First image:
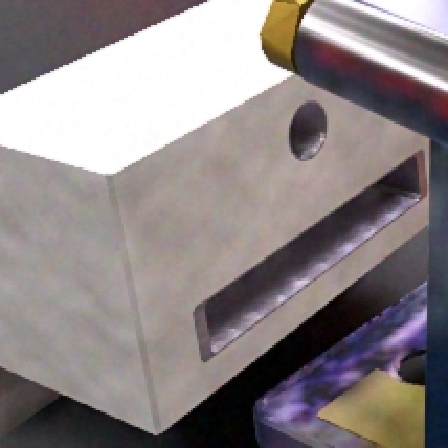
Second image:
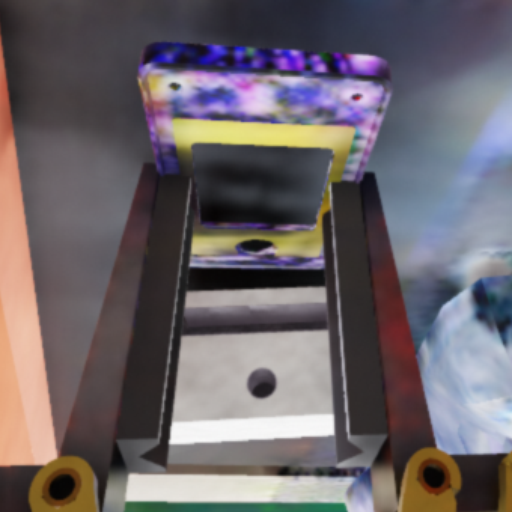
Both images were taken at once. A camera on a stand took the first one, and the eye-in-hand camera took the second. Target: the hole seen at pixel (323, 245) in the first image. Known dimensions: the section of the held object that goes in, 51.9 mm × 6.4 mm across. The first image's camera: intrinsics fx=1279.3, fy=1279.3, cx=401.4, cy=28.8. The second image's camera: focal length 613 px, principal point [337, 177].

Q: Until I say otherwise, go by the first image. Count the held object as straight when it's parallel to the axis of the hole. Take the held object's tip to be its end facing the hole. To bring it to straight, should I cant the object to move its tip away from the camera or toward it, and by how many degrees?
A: Tip toward the camera, 4°
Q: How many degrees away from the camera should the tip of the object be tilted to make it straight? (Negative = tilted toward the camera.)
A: -4°
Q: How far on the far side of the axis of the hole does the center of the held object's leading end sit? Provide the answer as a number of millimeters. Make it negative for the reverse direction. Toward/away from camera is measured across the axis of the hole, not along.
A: 14.4
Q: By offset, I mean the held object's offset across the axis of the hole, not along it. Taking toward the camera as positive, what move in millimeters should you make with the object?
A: 14.4 mm
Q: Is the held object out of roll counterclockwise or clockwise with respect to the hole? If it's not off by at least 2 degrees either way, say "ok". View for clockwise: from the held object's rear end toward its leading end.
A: ok
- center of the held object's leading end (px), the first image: [353, 347]
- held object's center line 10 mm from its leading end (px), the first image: [398, 364]
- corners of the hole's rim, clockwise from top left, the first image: [203, 303], [416, 154], [420, 198], [212, 355]
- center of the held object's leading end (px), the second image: [255, 260]
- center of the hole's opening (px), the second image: [261, 318]
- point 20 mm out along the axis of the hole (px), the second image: [259, 297]
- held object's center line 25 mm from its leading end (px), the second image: [257, 229]
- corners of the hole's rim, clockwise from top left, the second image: [179, 309], [343, 302], [344, 328], [177, 335]
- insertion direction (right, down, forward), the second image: [-0.06, 0.52, 0.85]
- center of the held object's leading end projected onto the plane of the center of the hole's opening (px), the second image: [255, 262]
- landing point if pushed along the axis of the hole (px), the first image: [345, 344]
